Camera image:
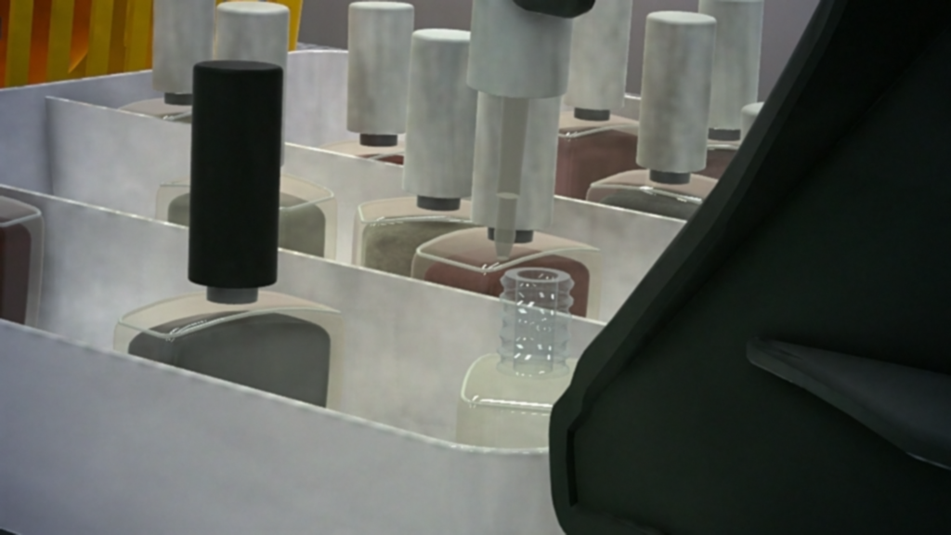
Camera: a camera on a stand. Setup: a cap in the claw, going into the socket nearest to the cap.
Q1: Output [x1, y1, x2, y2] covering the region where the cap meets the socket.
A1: [340, 30, 650, 340]
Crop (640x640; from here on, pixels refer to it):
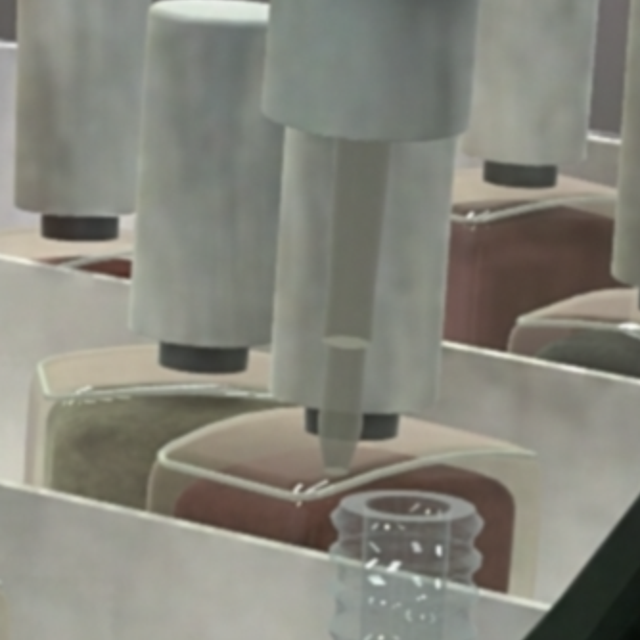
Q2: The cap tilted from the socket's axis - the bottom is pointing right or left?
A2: Left
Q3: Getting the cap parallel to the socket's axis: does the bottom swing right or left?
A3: Right
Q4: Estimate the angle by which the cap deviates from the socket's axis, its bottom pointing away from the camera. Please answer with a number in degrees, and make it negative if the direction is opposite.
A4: 3
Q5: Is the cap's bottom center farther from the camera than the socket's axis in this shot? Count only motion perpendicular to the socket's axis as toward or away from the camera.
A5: No
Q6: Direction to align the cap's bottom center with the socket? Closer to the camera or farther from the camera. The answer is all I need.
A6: Farther
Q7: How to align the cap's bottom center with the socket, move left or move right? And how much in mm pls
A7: 6 mm right
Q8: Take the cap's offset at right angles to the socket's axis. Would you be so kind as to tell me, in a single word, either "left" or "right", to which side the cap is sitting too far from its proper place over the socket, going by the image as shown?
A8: left
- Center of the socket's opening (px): (407, 505)
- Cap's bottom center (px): (336, 471)
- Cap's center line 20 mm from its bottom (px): (357, 211)
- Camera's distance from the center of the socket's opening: 40.2 cm
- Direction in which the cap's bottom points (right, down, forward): [-0.08, 0.96, 0.28]
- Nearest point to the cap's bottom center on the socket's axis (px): (409, 467)
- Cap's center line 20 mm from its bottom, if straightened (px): (348, 208)
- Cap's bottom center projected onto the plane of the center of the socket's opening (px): (334, 510)
